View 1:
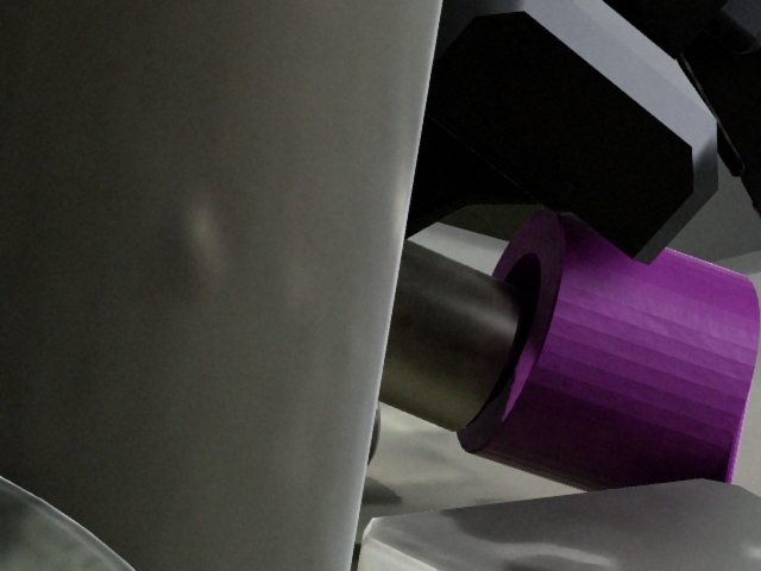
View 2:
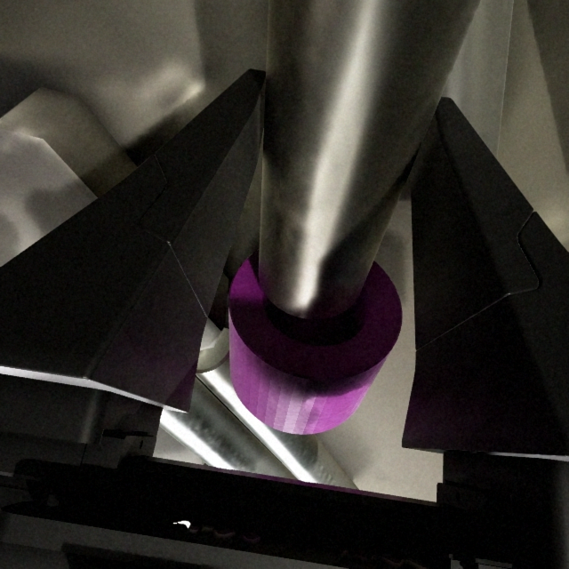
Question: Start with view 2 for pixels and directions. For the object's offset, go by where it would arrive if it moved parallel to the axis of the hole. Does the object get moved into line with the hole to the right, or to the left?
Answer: right
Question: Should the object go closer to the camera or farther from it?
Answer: Closer
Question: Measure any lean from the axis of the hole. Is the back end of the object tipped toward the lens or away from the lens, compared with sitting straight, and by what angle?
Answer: Toward the lens, 4.6°
